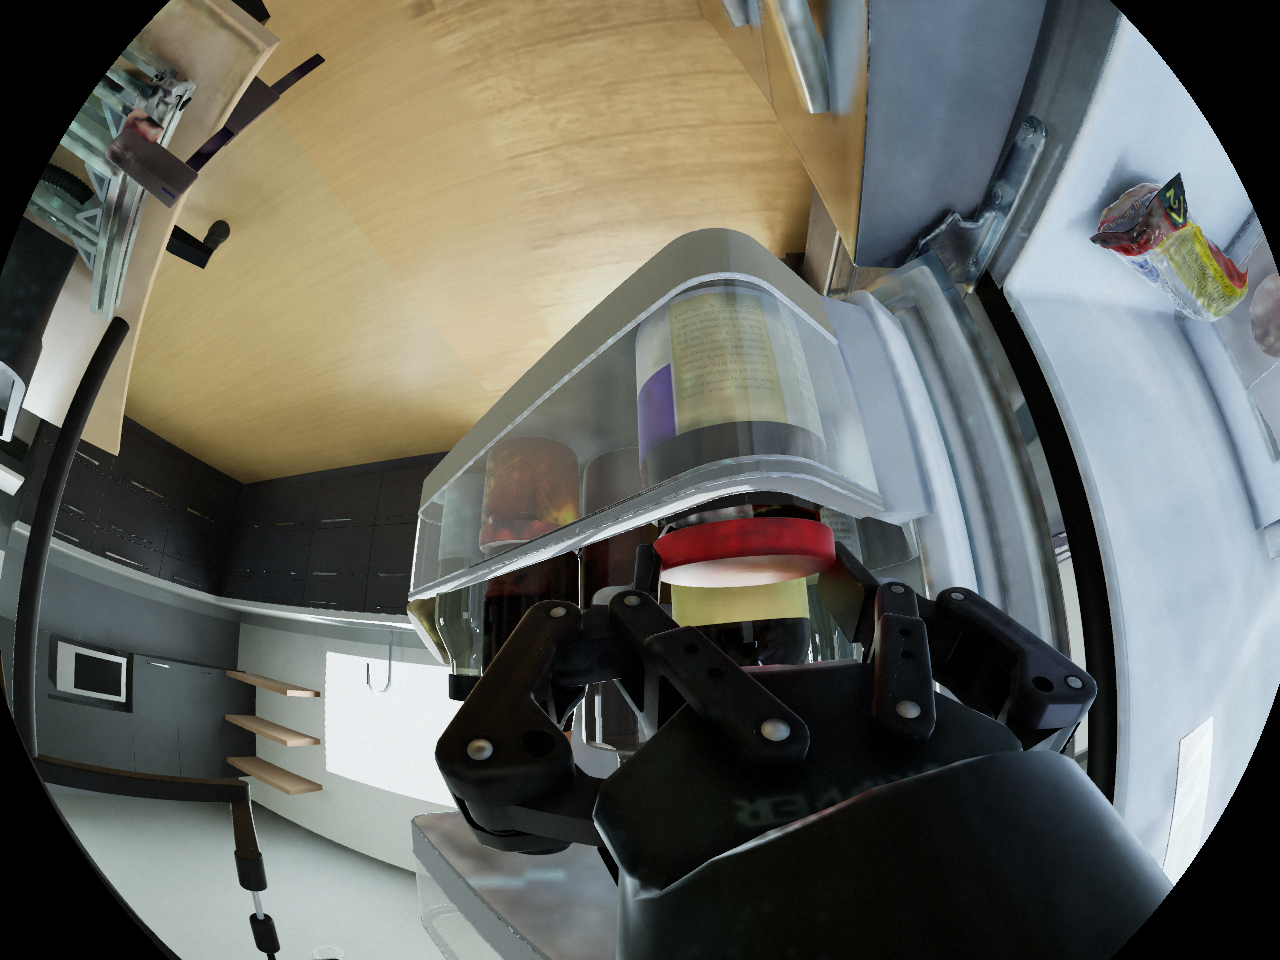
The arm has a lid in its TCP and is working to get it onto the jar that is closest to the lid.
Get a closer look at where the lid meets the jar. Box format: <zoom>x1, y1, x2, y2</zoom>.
<zoom>620, 430, 930, 740</zoom>
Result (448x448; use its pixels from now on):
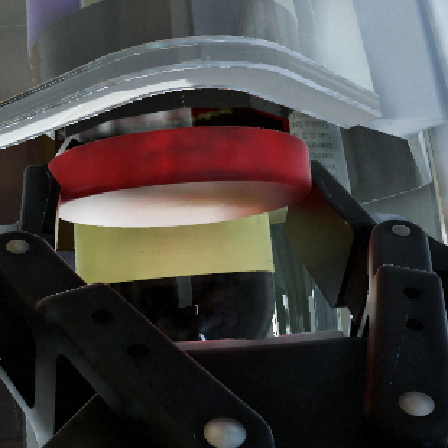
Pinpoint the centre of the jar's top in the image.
(175, 148)
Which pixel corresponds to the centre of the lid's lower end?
(177, 163)
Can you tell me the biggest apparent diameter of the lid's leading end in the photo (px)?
262 px
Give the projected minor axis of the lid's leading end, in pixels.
62 px
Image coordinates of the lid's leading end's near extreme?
(174, 127)
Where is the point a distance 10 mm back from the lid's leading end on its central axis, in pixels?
(180, 204)
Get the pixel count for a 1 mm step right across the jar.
4.1
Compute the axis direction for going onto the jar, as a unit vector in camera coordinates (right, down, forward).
[-0.02, -0.93, 0.38]
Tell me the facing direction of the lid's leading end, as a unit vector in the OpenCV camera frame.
[-0.01, -0.93, 0.37]
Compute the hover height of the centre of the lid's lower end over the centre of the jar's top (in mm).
3.1 mm
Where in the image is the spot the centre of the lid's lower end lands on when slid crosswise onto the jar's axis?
(176, 160)
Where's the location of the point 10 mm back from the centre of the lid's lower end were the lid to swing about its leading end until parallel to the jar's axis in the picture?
(181, 204)
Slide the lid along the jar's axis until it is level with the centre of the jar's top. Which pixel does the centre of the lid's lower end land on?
(176, 151)
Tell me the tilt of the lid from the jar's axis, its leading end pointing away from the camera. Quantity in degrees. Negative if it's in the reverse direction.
0
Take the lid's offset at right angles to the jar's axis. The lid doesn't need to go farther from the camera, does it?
No, it doesn't.
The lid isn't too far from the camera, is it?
Yes, it is.
